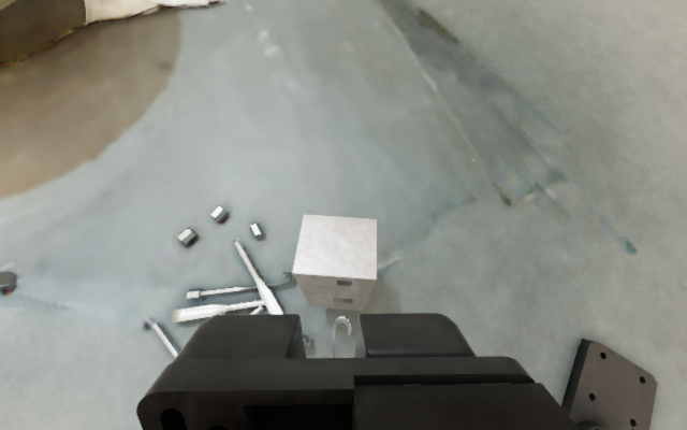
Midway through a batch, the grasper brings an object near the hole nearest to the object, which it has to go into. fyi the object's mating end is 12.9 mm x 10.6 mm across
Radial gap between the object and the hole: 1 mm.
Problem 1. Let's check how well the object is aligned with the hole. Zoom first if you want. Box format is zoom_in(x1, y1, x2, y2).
zoom_in(300, 270, 410, 380)
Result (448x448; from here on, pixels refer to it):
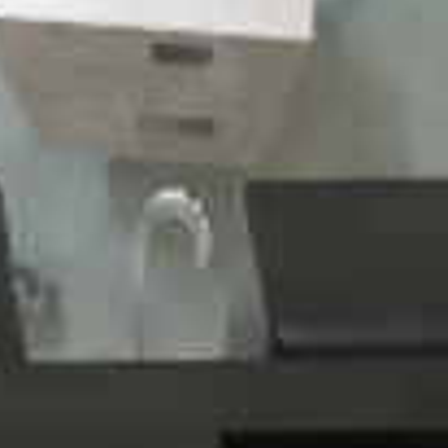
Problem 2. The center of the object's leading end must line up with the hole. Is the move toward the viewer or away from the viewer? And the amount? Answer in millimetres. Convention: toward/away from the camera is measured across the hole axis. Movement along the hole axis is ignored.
Unclear from this view: somewhere between 4 mm toward and 10 mm away. A closer look or another angle would help.
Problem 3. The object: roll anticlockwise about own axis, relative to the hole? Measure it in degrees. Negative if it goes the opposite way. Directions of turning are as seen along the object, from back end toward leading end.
-1
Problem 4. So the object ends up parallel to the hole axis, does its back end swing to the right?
no
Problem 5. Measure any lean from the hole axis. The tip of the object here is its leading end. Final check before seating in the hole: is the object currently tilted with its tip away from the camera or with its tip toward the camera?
It is tilted with its tip 10° away from the camera.
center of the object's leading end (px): [172, 197]
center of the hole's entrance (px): [177, 125]
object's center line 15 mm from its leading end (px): [173, 295]
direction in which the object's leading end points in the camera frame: [-0.01, -0.73, 0.68]
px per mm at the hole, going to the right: 5.5
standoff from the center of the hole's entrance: 13 mm
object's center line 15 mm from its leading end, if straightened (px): [165, 298]
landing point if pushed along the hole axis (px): [178, 119]
